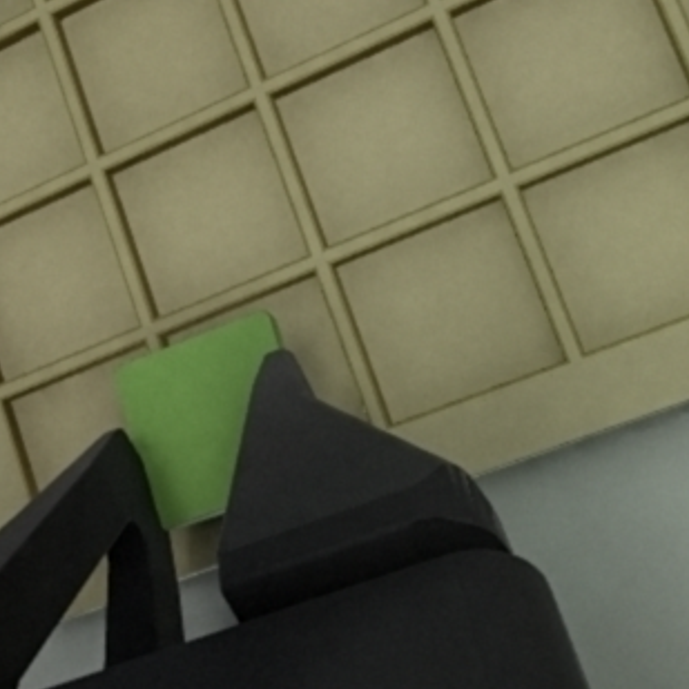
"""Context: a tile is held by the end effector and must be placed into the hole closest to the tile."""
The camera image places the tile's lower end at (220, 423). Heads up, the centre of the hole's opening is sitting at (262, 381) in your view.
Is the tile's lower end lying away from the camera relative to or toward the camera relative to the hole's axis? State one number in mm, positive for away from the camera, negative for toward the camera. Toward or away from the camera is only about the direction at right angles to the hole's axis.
2.0
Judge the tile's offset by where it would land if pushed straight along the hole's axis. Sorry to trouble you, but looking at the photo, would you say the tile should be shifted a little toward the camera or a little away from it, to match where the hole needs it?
toward
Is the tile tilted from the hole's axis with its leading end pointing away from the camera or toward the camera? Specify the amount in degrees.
3° toward
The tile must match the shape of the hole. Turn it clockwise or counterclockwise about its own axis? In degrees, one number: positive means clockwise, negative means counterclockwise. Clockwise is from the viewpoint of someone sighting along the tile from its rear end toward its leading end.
-1
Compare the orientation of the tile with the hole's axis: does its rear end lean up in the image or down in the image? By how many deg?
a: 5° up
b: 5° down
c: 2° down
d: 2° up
a
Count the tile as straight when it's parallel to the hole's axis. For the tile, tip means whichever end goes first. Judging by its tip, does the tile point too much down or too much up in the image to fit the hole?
down
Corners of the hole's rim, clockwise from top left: (158, 335), (314, 270), (372, 431), (211, 491)
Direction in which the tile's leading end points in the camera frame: [0.33, 0.15, 0.93]
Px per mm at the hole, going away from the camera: 6.3
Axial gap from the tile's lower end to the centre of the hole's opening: 11.0 mm
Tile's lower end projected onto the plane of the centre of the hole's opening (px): (243, 425)
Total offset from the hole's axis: 7.2 mm
